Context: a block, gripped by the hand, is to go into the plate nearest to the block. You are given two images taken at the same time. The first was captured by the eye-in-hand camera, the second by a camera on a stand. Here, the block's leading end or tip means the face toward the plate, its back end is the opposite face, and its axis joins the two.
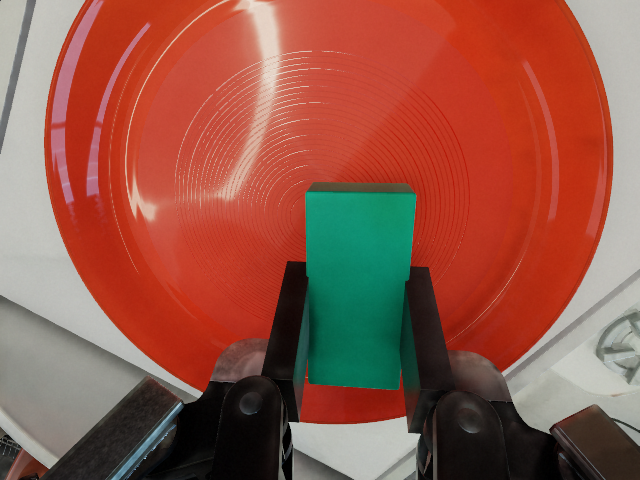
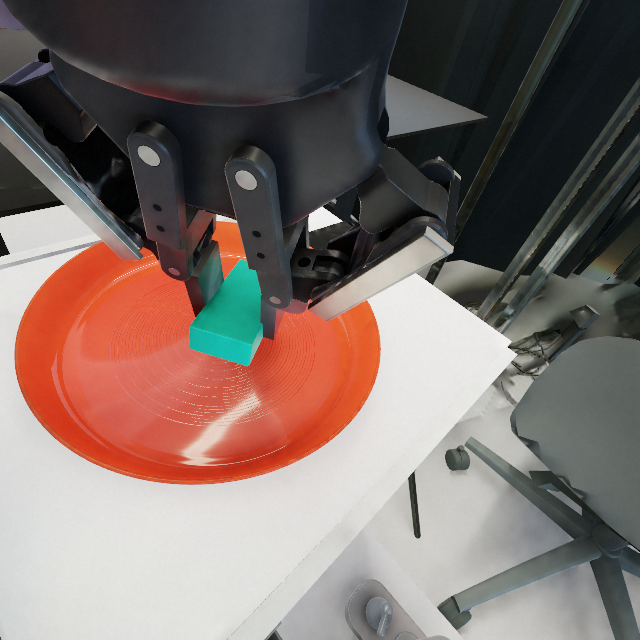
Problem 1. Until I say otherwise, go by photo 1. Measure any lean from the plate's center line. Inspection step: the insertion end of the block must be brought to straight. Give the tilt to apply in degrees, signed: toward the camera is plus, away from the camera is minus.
5°
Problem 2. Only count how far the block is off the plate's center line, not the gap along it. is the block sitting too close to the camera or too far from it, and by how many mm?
too far from the camera, 7.1 mm
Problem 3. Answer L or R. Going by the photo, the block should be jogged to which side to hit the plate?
L
